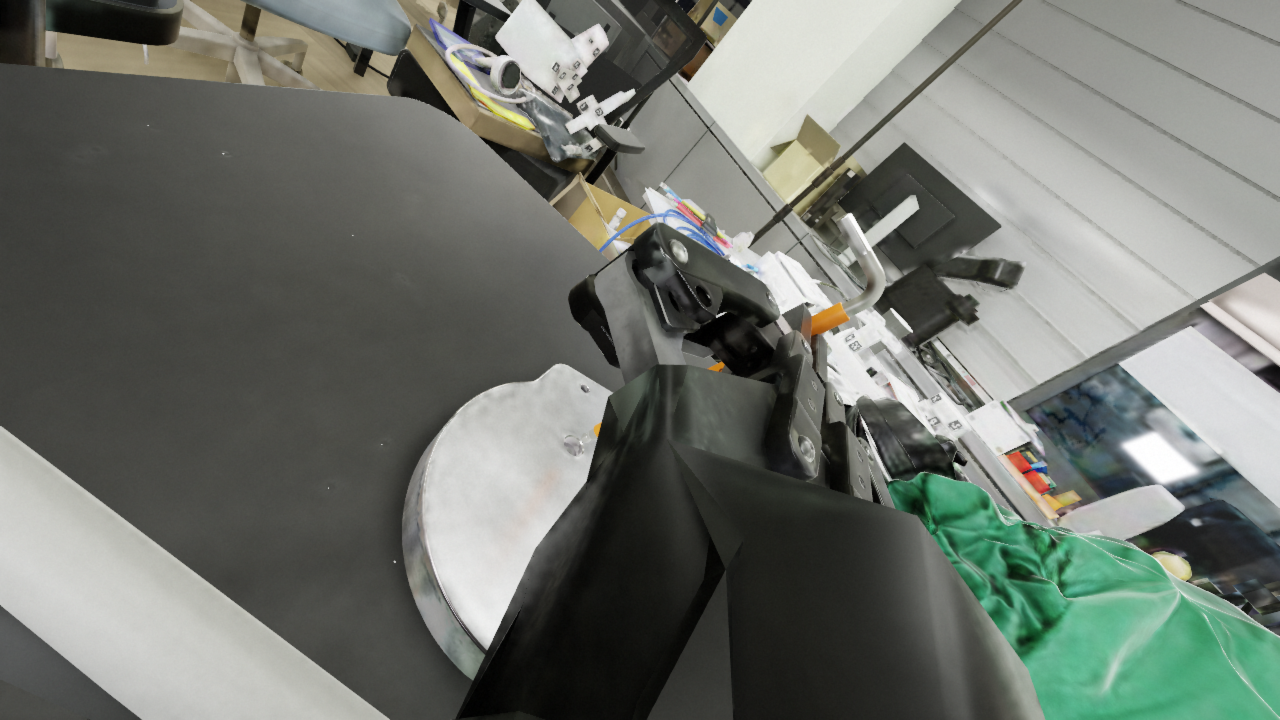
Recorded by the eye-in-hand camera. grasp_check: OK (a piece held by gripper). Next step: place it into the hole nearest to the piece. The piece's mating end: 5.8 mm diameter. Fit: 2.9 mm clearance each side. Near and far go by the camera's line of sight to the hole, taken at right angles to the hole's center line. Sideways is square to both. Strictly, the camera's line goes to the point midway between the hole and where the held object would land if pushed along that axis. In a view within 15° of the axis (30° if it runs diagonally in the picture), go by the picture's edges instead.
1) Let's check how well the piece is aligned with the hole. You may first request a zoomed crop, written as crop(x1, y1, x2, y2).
crop(520, 390, 620, 490)
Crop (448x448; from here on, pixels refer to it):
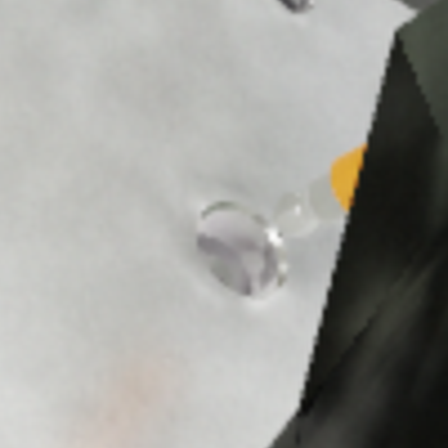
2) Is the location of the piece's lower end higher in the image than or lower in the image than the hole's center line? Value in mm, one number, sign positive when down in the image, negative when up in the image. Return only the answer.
0.7
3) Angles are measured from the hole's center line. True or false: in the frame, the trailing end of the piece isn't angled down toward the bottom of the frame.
False
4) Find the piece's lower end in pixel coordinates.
x=284, y=220
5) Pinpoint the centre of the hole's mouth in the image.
x=242, y=249
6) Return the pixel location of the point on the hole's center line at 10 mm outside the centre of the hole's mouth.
x=291, y=206
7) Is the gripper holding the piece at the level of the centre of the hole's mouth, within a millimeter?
no
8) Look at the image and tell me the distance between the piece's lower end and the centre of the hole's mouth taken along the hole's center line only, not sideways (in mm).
7.8
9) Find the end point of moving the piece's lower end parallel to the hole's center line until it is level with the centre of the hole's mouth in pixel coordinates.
x=246, y=253
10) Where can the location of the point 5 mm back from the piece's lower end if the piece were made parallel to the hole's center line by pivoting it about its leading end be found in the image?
x=309, y=198
